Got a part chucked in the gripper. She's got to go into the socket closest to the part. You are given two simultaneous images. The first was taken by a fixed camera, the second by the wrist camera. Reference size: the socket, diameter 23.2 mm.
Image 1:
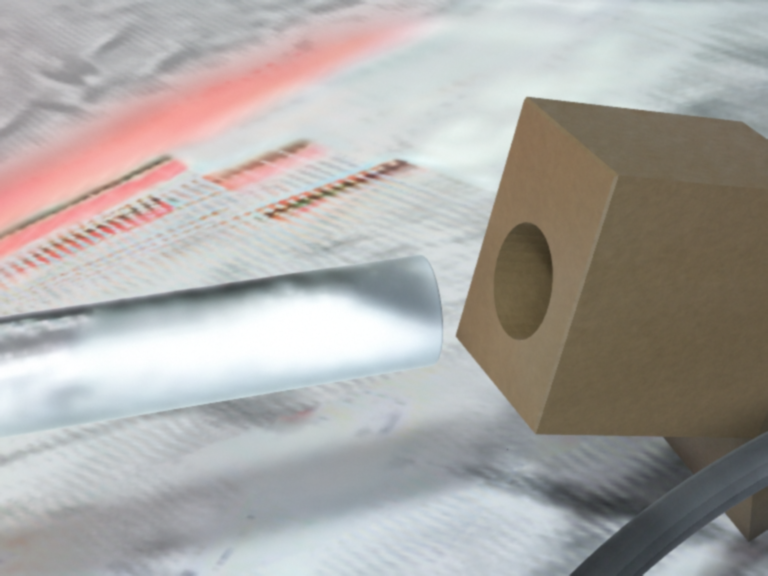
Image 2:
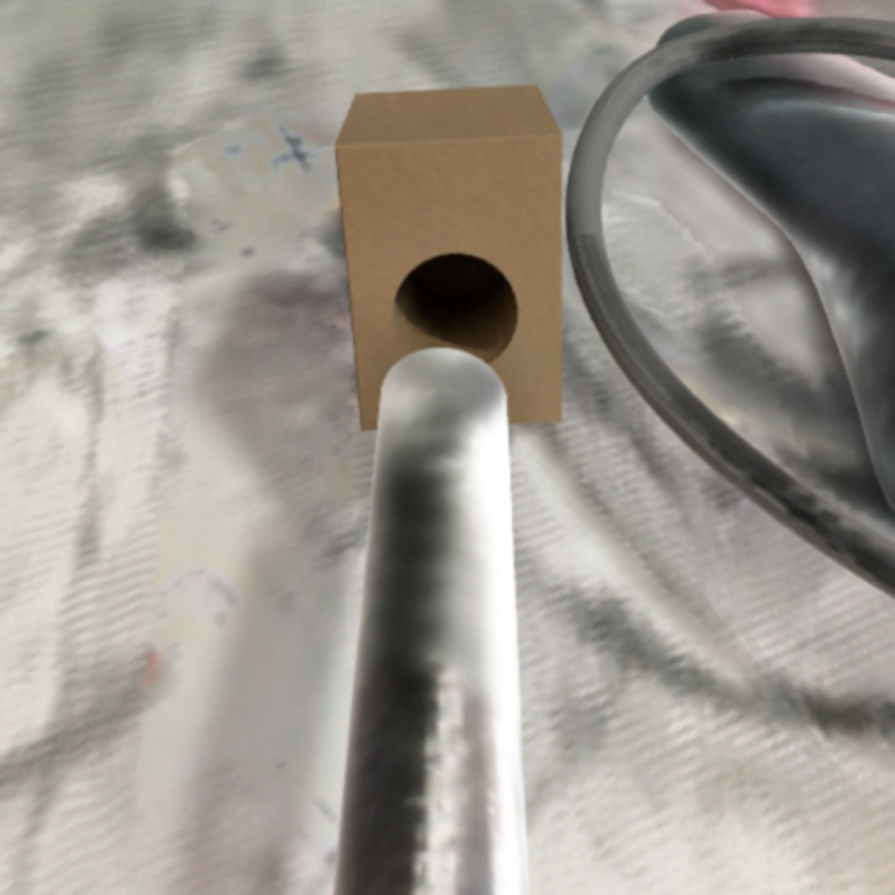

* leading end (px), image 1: (430, 309)
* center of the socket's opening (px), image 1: (522, 281)
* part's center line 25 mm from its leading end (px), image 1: (307, 328)
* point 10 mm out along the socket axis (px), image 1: (477, 278)
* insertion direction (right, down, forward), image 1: [0.90, 0.05, 0.43]
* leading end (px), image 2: (443, 396)
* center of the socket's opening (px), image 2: (455, 315)
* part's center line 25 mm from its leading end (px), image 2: (441, 496)
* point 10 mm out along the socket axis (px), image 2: (456, 335)
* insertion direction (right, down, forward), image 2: [-0.01, -0.46, 0.89]
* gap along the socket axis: 16.8 mm
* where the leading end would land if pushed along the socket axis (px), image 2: (443, 359)
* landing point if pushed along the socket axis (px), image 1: (505, 313)
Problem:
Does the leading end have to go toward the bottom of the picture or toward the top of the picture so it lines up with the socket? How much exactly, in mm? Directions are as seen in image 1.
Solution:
up, 6.5 mm
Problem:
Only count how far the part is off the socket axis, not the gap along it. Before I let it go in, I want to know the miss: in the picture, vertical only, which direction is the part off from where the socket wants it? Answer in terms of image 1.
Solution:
Down
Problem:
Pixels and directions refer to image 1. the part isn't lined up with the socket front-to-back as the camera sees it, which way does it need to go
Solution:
forward, toward the camera
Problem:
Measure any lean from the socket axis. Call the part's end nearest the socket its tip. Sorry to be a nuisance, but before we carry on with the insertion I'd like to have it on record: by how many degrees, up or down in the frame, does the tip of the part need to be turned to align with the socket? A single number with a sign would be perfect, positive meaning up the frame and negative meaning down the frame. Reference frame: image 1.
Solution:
-11.4°
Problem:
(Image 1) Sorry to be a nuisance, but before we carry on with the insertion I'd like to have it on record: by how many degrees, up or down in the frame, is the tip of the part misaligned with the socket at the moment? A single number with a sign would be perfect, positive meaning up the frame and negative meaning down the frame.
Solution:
+11.4°
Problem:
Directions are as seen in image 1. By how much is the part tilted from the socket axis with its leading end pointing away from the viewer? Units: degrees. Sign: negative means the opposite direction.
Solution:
-7.8
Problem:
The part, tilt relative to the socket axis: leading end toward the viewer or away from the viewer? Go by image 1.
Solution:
toward
